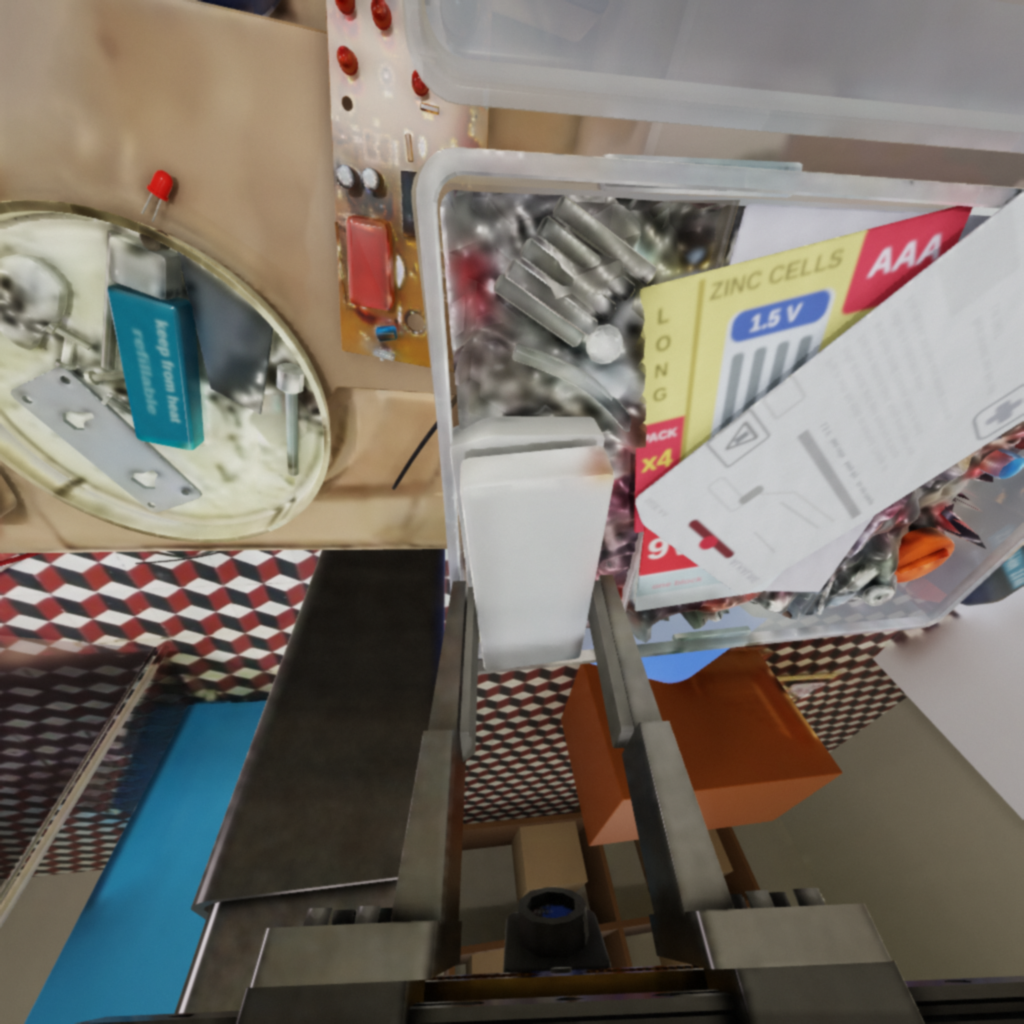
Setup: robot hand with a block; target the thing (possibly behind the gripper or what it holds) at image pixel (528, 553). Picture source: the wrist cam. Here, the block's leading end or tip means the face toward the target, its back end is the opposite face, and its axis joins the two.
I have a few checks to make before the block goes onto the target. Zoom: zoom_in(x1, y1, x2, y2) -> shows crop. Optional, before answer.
zoom_in(310, 300, 710, 700)
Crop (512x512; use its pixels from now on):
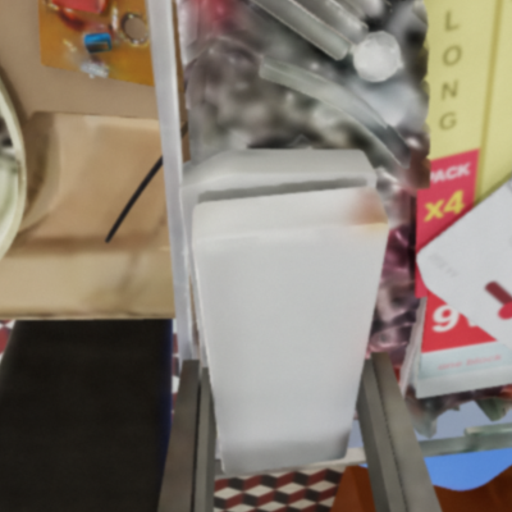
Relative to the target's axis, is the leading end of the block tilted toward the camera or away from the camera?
Toward
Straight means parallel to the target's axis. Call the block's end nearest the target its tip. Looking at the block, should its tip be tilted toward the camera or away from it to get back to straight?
away
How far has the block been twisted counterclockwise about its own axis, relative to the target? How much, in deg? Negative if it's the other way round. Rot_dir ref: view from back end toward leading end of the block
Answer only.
1
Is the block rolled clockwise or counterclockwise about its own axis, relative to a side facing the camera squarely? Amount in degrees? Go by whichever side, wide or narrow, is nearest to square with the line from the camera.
Clockwise, 9°
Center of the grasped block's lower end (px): (283, 341)
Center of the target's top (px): (279, 323)
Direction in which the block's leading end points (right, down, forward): [-0.13, -0.66, 0.74]
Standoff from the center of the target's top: 6.2 mm
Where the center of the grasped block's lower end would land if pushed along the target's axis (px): (279, 323)
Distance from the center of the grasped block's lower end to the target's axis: 0.0 mm
